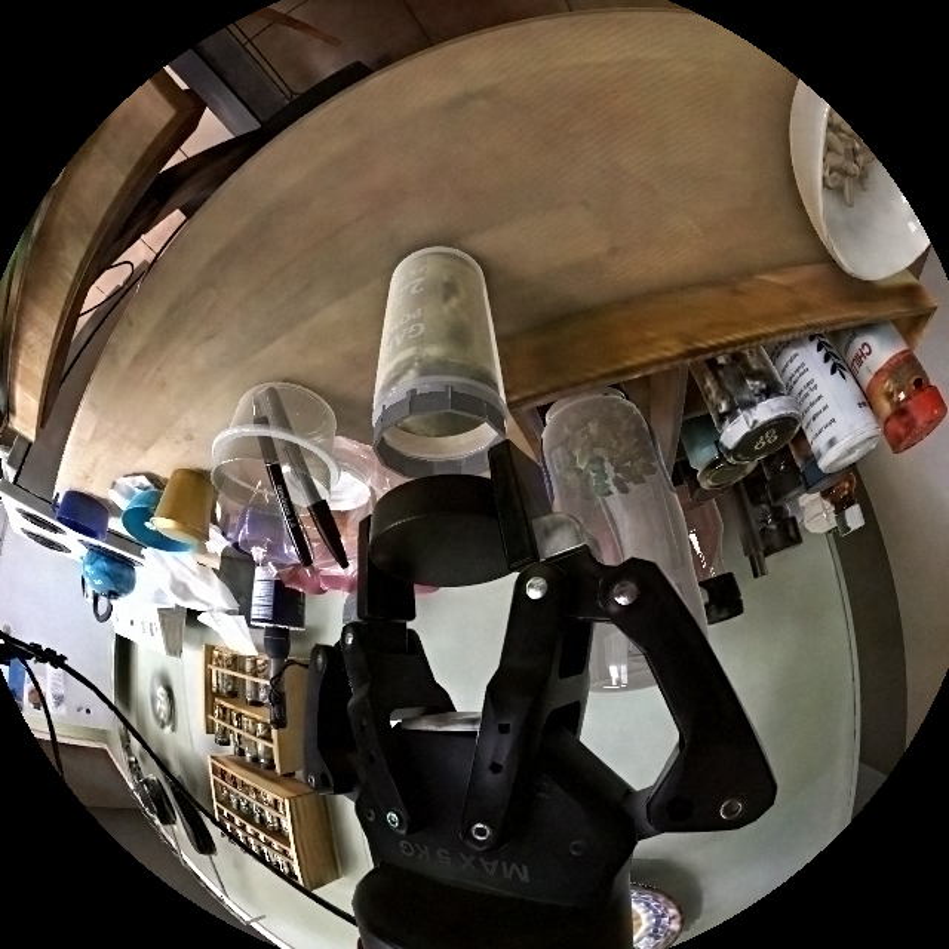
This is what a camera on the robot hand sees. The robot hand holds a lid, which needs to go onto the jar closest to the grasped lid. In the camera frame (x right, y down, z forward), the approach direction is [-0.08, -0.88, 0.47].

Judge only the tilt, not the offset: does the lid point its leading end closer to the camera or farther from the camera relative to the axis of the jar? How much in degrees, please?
Farther, 11 degrees
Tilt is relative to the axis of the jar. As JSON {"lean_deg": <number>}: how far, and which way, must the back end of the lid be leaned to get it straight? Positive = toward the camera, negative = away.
{"lean_deg": -11}
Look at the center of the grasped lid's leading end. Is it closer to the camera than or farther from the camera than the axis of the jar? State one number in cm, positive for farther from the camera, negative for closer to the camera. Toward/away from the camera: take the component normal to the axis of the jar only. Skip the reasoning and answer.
0.72
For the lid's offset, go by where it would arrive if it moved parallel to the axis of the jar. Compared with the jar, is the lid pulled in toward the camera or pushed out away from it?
Pushed out
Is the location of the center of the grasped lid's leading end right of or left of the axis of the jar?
Right
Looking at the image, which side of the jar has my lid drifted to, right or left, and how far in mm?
Right, 2.4 mm
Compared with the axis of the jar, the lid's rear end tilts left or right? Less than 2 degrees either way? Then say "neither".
neither
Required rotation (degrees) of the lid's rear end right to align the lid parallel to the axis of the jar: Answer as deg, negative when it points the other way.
1
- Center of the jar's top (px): (440, 451)
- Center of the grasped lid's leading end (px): (450, 522)
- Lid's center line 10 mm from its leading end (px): (451, 549)
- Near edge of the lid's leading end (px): (449, 471)
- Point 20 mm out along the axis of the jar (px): (442, 505)
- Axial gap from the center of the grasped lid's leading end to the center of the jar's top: 2.30 cm
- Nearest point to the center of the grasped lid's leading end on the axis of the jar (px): (442, 514)
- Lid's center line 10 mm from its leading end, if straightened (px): (452, 551)
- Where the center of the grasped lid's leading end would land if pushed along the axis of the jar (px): (447, 462)
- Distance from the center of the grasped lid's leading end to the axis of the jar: 0.76 cm
